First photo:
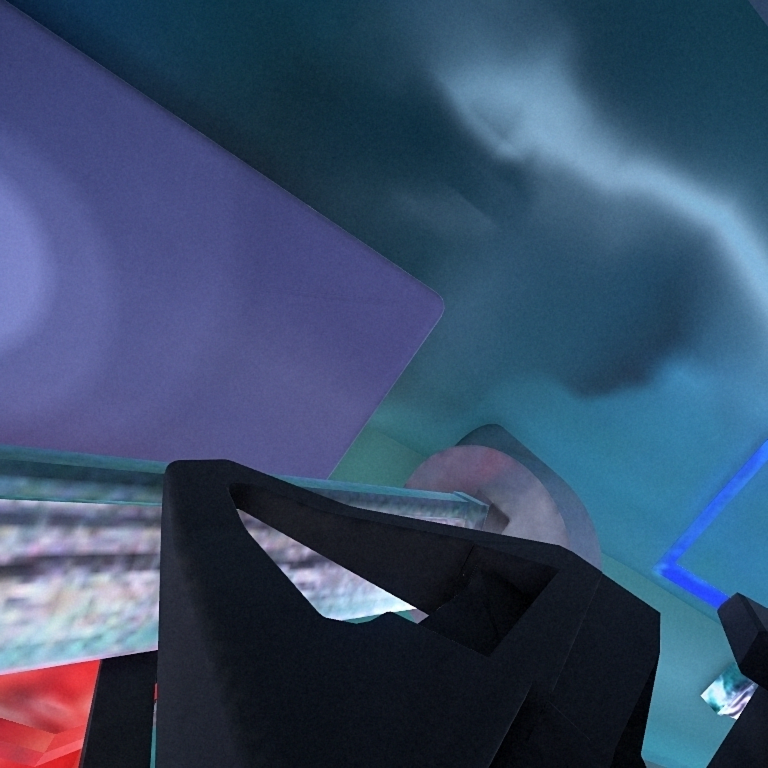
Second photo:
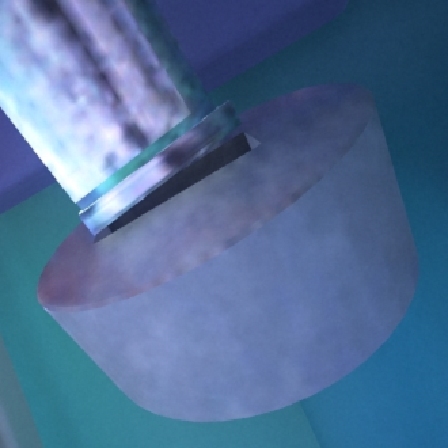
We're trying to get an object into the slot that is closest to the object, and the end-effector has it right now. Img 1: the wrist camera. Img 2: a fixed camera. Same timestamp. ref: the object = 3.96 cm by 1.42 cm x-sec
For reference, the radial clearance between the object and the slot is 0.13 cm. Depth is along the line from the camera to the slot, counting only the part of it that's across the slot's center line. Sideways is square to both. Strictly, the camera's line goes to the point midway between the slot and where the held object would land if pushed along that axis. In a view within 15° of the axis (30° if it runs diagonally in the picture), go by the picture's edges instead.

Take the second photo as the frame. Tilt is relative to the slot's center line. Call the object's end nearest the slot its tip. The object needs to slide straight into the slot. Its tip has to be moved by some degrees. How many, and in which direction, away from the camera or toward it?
5.7 degrees, away from the camera.
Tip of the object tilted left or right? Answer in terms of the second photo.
Right
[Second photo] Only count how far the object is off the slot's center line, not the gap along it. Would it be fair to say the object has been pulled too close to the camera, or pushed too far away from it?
pulled
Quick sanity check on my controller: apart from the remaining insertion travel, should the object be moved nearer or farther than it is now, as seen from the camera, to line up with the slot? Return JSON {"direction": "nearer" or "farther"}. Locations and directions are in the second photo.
{"direction": "farther"}
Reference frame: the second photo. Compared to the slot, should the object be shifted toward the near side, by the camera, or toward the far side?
Toward the far side, 1 mm.
